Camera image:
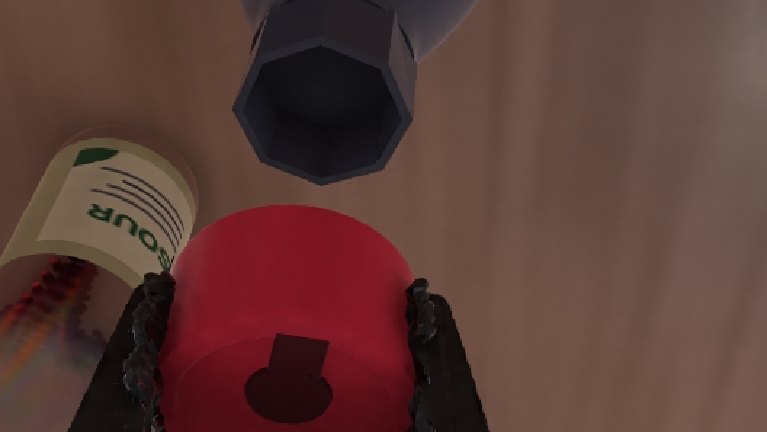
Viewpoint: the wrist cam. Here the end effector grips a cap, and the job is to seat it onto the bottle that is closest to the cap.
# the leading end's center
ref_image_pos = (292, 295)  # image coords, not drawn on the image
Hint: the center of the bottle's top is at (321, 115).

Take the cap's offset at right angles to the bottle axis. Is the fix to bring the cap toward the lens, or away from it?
Toward the lens, 7 mm.
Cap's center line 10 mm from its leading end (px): (288, 354)
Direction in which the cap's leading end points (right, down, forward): [0.10, -0.66, 0.75]
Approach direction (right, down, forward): [0.18, -0.64, 0.75]
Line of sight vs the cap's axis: 46°
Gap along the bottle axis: 31 mm
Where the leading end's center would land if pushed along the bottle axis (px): (320, 154)
